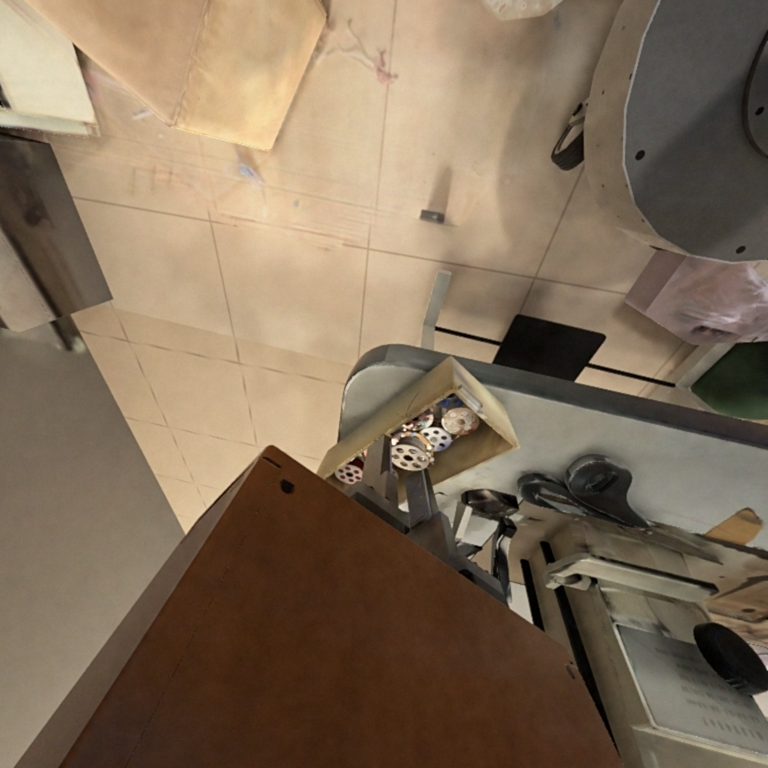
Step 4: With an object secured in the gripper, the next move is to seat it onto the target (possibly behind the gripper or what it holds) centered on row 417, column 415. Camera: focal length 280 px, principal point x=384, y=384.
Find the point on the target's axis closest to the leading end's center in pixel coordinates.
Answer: x=412, y=446
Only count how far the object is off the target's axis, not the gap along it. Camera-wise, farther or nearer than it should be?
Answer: Nearer
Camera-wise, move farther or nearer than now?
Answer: Farther
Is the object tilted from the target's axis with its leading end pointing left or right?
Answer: Right
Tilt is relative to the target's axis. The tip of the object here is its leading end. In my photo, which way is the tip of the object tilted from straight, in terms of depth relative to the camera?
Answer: Toward the camera
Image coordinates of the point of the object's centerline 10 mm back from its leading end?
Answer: x=408, y=456
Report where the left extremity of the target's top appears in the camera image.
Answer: x=397, y=415
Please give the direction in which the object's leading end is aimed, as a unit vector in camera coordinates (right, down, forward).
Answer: [0.27, -0.64, 0.72]
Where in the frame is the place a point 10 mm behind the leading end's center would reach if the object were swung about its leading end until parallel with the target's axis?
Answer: x=410, y=456
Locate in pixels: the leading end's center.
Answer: x=411, y=443
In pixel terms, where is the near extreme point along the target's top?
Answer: x=416, y=403
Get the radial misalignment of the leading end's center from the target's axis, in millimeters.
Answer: 2.0 mm
